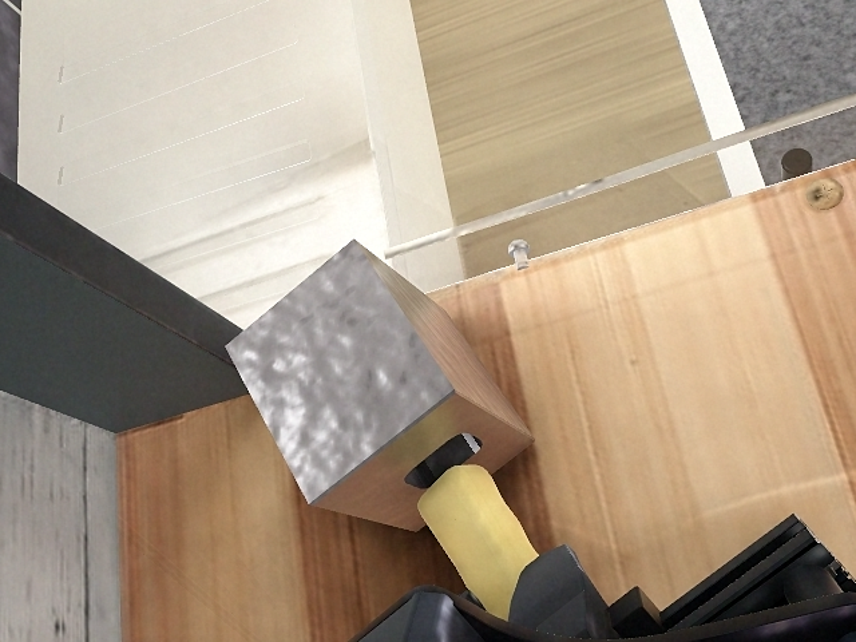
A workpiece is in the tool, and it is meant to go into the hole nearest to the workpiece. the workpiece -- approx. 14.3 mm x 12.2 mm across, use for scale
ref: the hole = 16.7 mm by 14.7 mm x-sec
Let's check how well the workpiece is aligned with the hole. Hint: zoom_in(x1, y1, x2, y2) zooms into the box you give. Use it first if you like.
zoom_in(320, 380, 550, 610)
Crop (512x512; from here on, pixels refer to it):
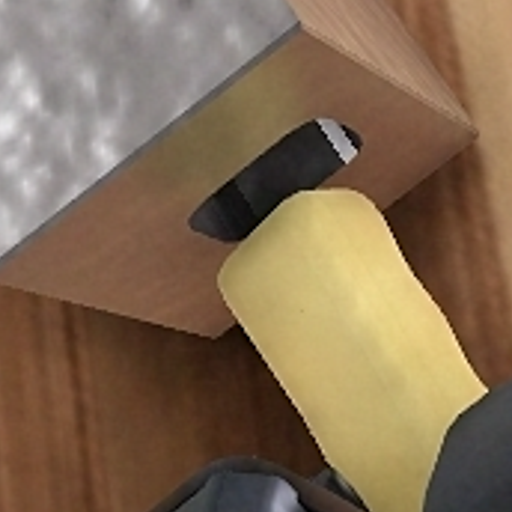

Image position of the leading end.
[281, 224]

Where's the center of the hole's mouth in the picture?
[275, 181]

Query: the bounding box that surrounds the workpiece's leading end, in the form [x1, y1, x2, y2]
[209, 177, 351, 271]

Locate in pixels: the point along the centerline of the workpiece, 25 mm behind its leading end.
[433, 460]

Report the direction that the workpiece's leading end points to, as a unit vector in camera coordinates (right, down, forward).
[-0.51, -0.73, 0.46]

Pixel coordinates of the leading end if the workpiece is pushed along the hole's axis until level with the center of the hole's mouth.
[260, 190]

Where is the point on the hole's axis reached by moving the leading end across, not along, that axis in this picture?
[297, 215]

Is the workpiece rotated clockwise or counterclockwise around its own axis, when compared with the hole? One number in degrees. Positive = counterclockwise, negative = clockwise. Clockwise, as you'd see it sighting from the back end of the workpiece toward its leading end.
20

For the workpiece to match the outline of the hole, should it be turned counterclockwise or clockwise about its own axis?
Clockwise

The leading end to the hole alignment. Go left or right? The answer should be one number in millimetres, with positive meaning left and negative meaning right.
-2

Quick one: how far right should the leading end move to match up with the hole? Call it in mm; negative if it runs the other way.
2

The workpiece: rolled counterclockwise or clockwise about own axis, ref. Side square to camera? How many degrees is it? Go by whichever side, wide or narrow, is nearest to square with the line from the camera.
Counterclockwise, 34°

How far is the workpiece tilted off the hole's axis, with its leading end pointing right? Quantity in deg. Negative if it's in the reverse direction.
-1
